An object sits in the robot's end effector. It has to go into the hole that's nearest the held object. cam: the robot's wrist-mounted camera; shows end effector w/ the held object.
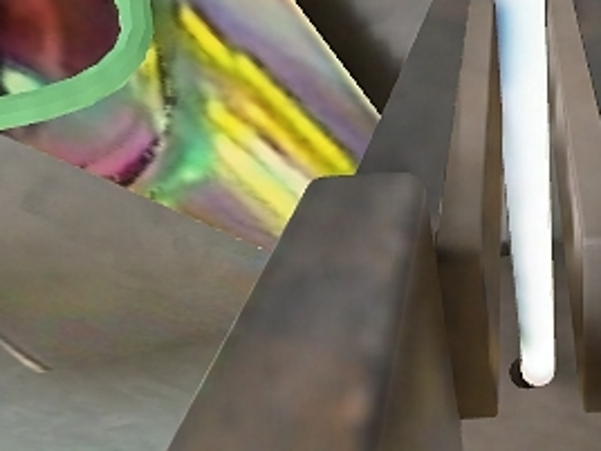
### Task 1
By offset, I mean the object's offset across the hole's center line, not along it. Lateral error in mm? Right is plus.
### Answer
3 mm
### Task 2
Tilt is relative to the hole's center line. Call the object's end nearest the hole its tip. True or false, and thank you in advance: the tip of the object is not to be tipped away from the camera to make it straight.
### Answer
True
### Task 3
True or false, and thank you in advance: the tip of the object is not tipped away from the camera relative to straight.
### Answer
False
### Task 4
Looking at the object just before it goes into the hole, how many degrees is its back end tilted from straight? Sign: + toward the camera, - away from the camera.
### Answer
+2°
